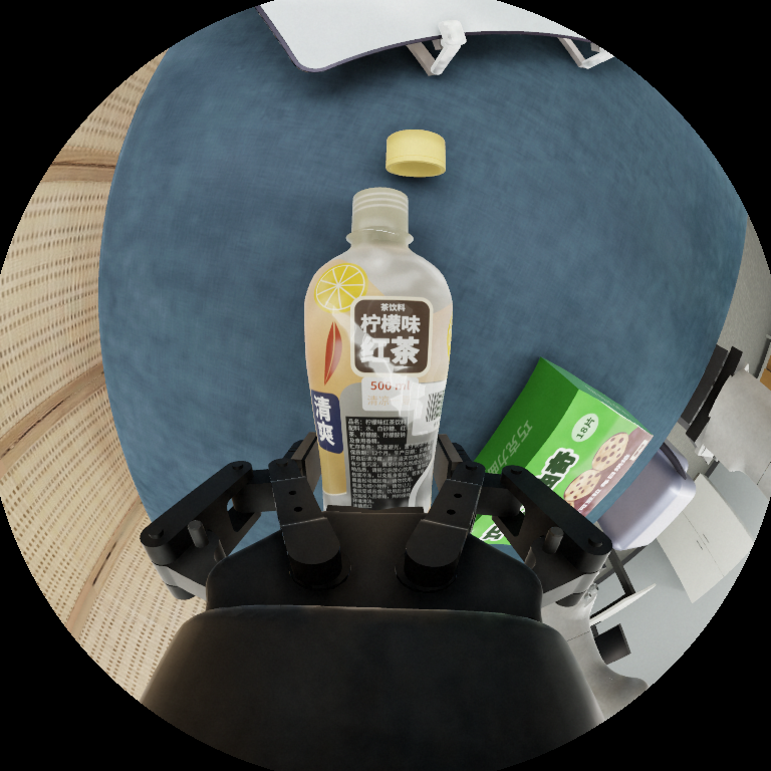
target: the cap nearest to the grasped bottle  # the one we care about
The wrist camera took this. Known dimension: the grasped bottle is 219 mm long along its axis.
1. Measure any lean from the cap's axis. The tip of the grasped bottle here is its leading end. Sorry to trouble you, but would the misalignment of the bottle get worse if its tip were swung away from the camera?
Yes

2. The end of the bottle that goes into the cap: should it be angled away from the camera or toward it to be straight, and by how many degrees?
Toward the camera, 16°

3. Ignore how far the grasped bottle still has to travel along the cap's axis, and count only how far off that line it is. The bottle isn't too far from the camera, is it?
No, it isn't.

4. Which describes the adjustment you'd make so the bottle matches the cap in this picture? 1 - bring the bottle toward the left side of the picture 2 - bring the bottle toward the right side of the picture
2
